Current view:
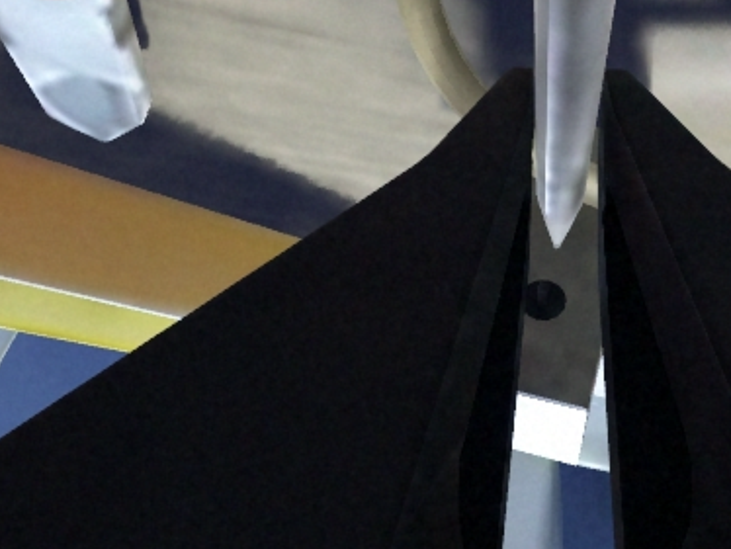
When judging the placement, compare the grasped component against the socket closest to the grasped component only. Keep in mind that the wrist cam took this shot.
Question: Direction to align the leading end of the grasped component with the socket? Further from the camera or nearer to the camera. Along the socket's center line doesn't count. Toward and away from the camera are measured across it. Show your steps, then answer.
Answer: Leading end at [557, 245], socket at [543, 299]
Gap along the axis ≈ 14.7 mm
Pushed straight in, it lands at [554, 287]
Its miss has a component of 12.9 px further from the camera
Scale that way ≈ 4.63 px/mm
Offset = 12.9 / 4.63 = 2.8 mm
So: nearer
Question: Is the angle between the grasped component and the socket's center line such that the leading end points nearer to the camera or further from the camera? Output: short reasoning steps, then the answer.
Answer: Leading end at [557, 245]
50 mm back along its center line: [568, 76]
If it were straight, that would be at [572, 23]
The difference has a component of 48.5 px nearer to the camera
At about 5.81 px/mm, that's 48.5 / 5.81 = 8.3 mm
Its tail end leans asin(8.3 / 50) = 10° that way, so its leading end points further from the camera
So: further
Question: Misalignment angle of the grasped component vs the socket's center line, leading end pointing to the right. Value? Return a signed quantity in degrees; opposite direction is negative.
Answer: 0
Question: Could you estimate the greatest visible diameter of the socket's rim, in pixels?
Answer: 46 px
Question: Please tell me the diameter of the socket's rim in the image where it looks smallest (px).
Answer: 40 px
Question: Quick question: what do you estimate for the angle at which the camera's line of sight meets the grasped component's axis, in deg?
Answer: 23 degrees
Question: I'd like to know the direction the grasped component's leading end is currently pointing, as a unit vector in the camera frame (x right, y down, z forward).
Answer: [-0.01, 0.44, 0.90]
